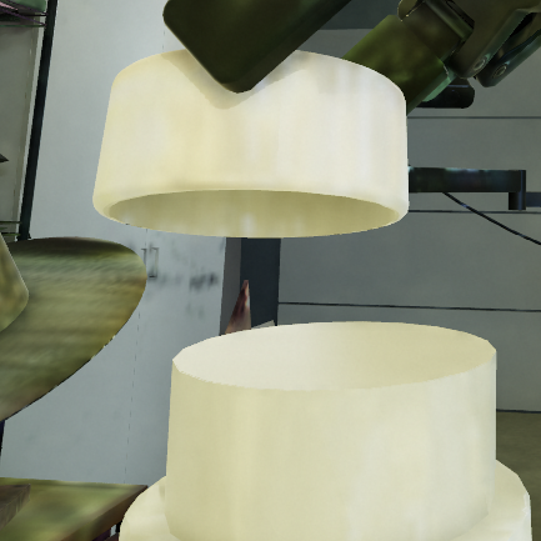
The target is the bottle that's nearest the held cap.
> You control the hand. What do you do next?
Tilt the held cap's upper end 12.1° toward the camera, pivoting on its lower end. Move the held cap 16 mm right and 24 mm toward the camera. Then slide it straight on.
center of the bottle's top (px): (340, 349)
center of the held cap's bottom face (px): (258, 217)
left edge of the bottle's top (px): (173, 355)
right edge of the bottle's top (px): (492, 343)
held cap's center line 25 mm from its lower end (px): (265, 102)
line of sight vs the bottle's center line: 78.3°
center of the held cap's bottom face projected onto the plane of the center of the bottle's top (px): (253, 327)
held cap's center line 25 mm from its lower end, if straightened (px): (263, 97)
